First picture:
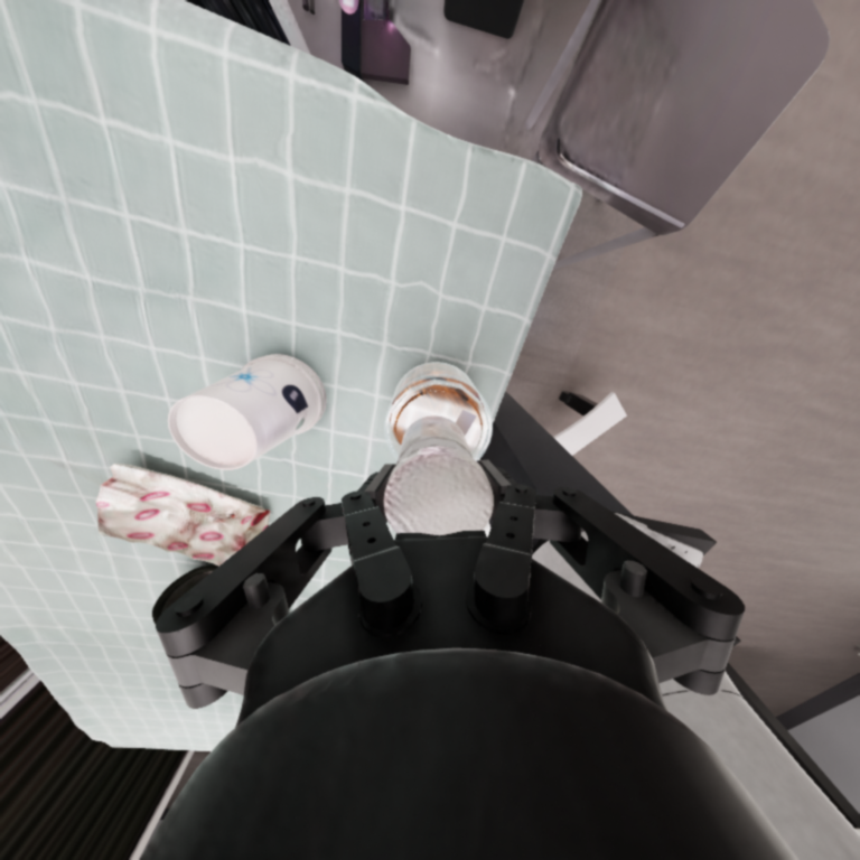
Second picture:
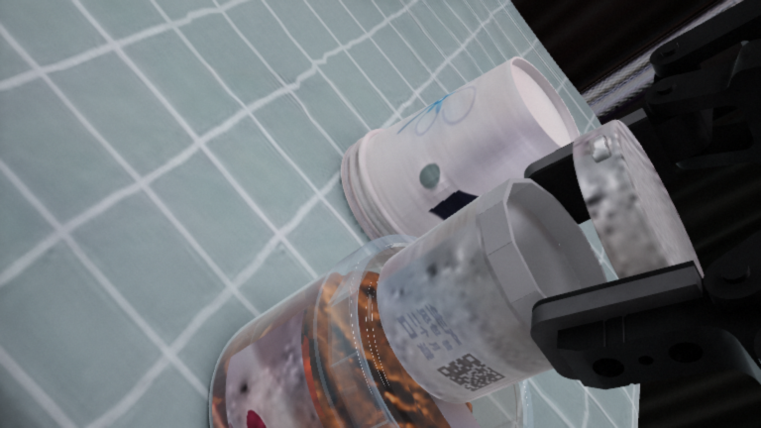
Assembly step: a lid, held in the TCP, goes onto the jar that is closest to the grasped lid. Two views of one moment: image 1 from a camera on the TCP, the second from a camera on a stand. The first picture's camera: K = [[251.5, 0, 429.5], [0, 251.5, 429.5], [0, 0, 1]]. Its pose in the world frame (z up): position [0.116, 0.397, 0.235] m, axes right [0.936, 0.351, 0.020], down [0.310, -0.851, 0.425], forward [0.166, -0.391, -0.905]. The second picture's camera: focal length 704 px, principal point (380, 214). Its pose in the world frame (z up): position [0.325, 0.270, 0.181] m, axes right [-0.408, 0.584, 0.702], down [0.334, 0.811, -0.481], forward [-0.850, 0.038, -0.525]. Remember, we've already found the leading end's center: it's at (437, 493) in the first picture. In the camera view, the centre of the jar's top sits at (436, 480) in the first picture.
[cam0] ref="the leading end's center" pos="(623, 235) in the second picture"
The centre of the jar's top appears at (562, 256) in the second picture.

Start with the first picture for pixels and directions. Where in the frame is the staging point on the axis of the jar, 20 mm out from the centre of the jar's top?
(437, 503)
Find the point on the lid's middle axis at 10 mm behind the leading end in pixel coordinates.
(438, 504)
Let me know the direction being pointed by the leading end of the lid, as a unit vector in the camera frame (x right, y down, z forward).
[0.00, -0.29, 0.96]
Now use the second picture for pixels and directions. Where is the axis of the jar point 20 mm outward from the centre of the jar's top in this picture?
(630, 220)
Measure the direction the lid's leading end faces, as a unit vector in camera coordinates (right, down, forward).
[-0.80, 0.40, 0.46]
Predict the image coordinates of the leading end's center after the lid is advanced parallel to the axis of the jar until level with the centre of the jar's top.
(569, 264)
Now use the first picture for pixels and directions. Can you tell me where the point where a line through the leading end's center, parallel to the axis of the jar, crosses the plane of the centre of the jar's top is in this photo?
(436, 476)
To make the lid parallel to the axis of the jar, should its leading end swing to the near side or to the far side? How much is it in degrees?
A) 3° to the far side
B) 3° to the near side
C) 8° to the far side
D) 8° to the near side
D
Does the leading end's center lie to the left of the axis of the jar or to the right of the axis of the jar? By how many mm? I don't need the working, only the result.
0 mm
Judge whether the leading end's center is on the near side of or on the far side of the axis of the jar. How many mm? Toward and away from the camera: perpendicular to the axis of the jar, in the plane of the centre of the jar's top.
3 mm to the near side
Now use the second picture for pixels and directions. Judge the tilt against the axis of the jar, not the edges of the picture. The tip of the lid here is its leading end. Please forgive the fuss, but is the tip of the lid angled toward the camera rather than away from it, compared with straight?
Yes
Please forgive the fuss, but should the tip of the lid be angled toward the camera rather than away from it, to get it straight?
No
